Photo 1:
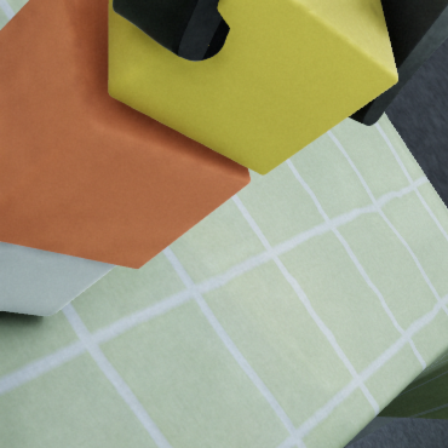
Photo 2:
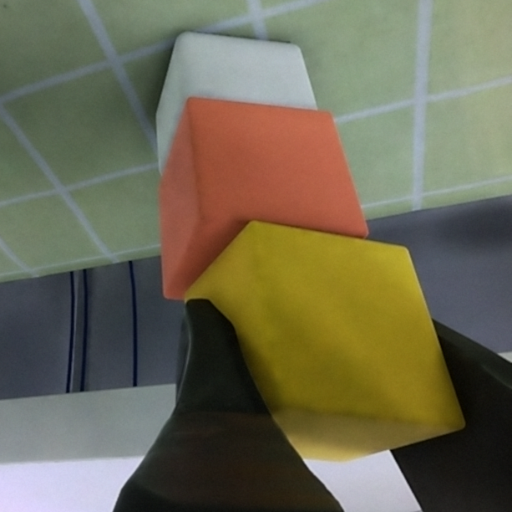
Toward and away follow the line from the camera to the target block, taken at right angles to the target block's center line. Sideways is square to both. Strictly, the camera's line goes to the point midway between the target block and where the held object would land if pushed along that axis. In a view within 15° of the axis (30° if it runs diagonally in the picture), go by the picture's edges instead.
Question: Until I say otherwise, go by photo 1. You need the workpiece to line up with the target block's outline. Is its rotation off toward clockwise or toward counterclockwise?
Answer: It's off toward clockwise.

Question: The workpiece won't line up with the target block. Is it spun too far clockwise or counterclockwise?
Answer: It's spun 9° too far clockwise.

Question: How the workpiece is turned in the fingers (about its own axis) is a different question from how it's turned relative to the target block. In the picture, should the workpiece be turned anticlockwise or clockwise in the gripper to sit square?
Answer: anticlockwise

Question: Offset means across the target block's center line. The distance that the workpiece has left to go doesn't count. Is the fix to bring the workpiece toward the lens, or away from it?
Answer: Toward the lens, 5.7 mm.

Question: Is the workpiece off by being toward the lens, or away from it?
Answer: Away from the lens, 5.7 mm.

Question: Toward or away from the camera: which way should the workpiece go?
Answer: Toward the camera

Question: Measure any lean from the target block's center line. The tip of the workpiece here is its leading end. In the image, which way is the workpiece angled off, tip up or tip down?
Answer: Tip up

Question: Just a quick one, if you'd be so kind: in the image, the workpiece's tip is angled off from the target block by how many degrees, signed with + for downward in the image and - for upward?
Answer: -2°
